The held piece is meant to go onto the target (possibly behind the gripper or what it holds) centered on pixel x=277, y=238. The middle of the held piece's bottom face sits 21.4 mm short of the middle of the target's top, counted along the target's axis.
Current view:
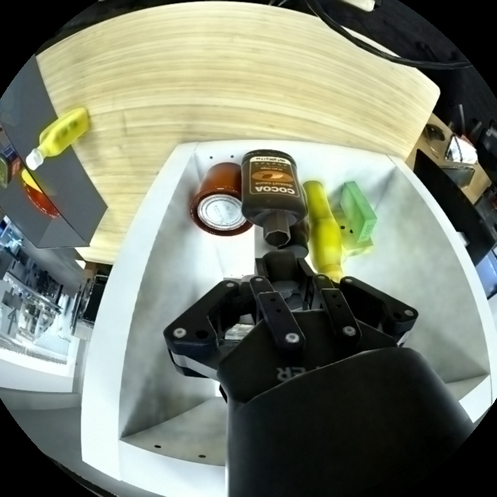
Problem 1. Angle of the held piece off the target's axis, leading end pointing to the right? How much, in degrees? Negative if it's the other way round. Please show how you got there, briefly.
Leading end at (278, 258)
20 mm back along its center line: (281, 279)
If it were straight, that would be at (280, 279)
The difference has a component of 0.5 px to the right
At about 1.22 px/mm, that's 0.5 / 1.22 = 0.4 mm
Its tail end leans asin(0.4 / 20) = 1° that way, so its leading end points to the left
Answer: -1
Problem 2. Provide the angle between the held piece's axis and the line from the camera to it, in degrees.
62°
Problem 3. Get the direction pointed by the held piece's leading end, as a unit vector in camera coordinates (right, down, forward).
[-0.02, -0.85, 0.52]
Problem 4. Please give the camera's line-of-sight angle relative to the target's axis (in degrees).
52°
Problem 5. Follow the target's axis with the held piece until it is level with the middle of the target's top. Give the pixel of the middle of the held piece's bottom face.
(277, 238)
